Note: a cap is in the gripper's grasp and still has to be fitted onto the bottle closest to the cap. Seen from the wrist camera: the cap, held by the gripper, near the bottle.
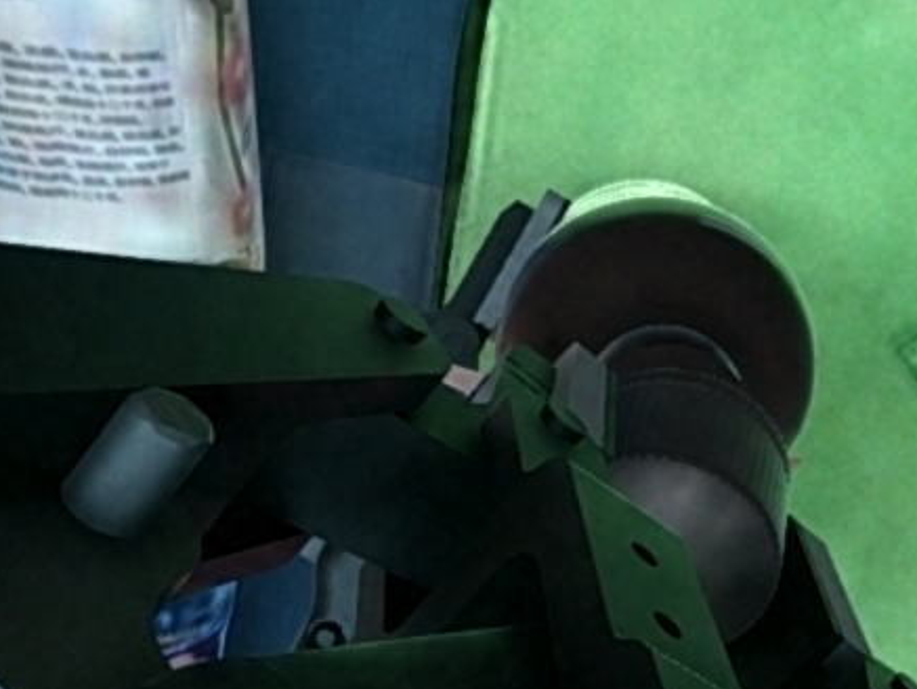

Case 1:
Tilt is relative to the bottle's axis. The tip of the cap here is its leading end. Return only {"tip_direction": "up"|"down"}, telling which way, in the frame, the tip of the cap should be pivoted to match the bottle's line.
{"tip_direction": "down"}

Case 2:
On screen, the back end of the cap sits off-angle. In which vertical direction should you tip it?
Up

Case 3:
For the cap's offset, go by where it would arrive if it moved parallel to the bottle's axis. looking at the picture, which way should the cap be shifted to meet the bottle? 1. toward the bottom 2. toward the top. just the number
2

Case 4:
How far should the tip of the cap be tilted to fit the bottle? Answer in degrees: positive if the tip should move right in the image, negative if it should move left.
-10.2°

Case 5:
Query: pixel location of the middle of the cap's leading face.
(674, 468)

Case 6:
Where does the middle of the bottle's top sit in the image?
(668, 431)

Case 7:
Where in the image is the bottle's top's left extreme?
(579, 433)

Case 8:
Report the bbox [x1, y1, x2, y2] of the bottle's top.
[580, 343, 756, 515]

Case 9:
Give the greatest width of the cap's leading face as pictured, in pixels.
231 px

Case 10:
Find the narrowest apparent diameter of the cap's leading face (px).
195 px

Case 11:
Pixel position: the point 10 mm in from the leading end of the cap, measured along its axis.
(666, 508)

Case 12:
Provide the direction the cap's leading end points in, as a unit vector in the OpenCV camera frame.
[0.10, -0.53, 0.84]

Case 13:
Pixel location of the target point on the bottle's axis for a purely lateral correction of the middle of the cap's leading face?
(676, 464)

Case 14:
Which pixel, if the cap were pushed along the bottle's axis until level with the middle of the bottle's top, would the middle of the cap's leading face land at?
(667, 435)
